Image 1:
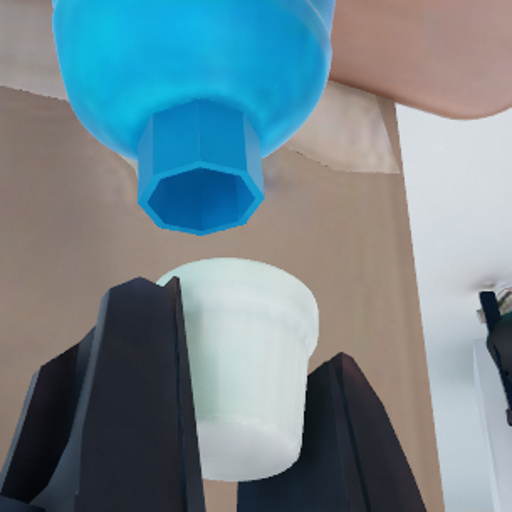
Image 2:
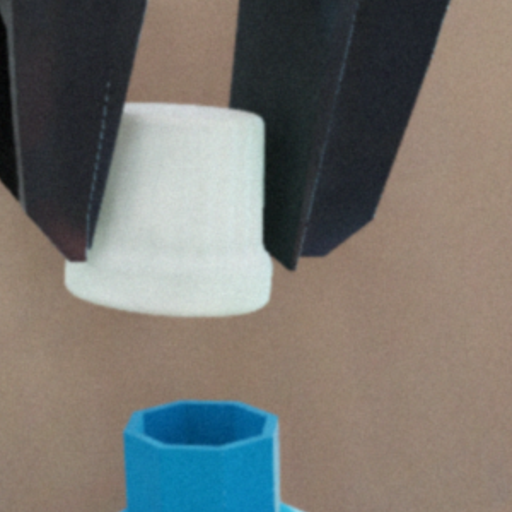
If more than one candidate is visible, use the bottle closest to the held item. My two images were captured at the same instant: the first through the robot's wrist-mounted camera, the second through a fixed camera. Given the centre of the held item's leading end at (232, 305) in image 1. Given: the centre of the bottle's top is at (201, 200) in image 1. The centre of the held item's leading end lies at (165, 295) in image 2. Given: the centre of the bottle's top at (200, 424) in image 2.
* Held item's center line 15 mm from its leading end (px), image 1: (227, 394)
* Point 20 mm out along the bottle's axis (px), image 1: (205, 309)
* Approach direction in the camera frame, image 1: [-0.03, -0.82, 0.58]
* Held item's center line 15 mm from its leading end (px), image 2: (174, 180)
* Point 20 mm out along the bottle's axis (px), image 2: (195, 277)
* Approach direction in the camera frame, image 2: [0.09, 0.97, 0.23]
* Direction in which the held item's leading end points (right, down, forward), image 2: [-0.04, 0.98, 0.21]
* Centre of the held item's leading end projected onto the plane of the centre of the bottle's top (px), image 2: (170, 430)
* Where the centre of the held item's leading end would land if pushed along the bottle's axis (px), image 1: (226, 207)

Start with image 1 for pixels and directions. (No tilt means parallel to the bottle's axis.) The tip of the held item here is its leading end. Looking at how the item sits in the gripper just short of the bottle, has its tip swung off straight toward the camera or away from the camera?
Its tip has swung 5° away from the camera.

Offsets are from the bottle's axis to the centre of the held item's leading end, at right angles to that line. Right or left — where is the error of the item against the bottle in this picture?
Right

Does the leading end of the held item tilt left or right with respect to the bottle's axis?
Right

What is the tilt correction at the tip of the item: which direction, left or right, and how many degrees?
Left, 6°

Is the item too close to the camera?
No.

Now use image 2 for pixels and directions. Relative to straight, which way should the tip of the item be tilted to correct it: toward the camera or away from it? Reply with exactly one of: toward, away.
away

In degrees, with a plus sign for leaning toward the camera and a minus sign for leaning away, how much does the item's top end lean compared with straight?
-3°
